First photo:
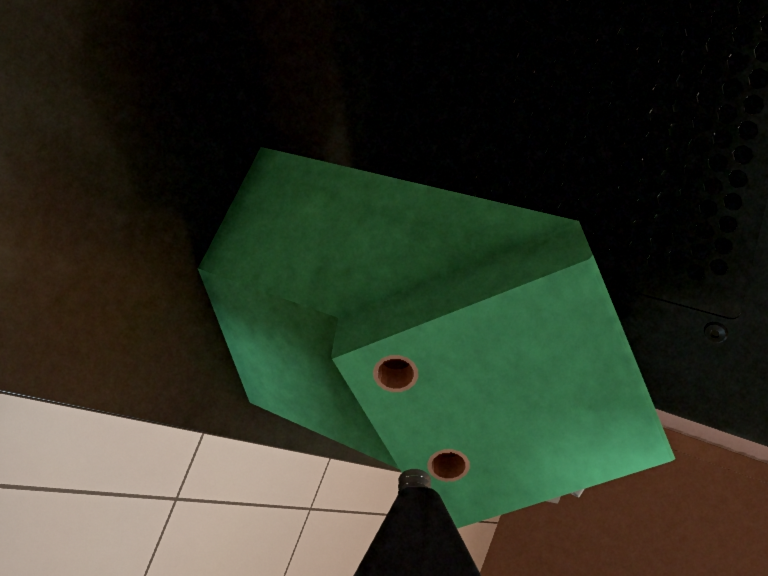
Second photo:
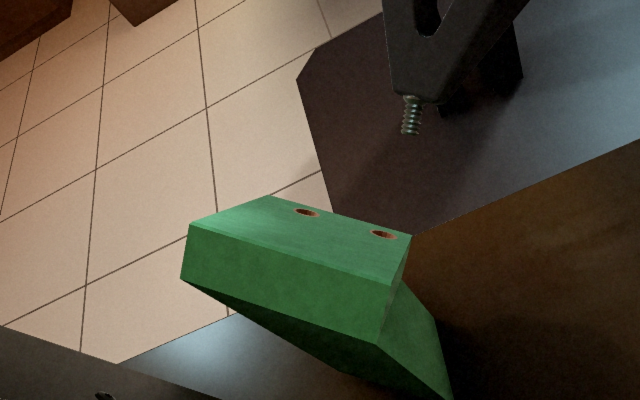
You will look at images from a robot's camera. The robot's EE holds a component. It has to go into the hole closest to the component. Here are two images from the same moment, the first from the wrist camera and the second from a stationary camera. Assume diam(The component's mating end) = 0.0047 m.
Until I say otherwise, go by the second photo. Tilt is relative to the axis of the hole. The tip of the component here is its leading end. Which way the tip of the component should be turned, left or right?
It should be turned to the left.
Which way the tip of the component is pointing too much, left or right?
It points too much to the right.
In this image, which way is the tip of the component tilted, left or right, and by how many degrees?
Right, 3 degrees
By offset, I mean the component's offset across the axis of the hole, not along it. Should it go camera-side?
No.
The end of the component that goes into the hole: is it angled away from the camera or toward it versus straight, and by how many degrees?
Toward the camera, 2°
